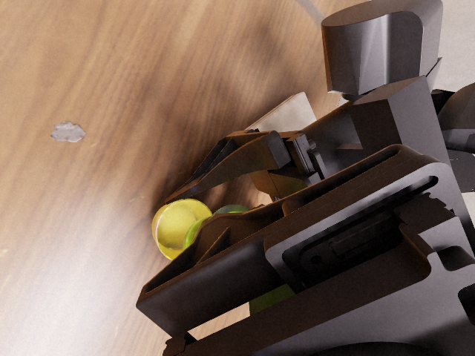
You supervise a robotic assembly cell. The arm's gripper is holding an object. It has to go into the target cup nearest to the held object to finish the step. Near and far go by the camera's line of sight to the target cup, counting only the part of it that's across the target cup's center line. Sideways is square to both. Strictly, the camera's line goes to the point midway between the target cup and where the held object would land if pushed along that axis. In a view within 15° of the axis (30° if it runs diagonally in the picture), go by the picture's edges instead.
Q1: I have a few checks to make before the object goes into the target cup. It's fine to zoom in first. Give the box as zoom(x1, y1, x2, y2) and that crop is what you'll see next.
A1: zoom(130, 160, 260, 290)
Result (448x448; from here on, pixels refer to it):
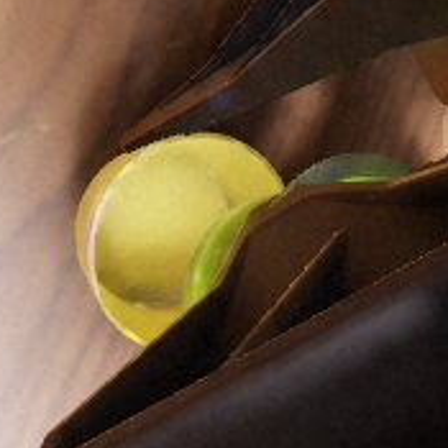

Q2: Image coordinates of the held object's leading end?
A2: (262, 289)

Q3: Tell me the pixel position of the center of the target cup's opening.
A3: (197, 242)

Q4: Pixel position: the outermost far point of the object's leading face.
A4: (328, 317)

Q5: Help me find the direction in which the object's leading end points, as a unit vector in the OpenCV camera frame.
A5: [-0.65, 0.11, 0.75]

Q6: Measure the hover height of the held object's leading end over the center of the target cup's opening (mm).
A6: 26.1 mm

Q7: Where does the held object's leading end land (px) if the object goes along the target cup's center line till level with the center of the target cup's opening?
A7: (212, 268)

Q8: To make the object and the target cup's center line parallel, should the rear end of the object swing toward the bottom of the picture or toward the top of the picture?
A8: Down

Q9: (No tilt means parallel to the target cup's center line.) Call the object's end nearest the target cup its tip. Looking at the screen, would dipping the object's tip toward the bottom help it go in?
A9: No

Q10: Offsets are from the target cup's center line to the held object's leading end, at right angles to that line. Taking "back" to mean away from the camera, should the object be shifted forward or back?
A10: forward

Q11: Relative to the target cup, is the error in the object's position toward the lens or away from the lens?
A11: Away from the lens

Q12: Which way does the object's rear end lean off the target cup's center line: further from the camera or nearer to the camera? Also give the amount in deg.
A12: Further, 3.9°

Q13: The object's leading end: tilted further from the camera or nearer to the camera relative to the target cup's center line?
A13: Nearer
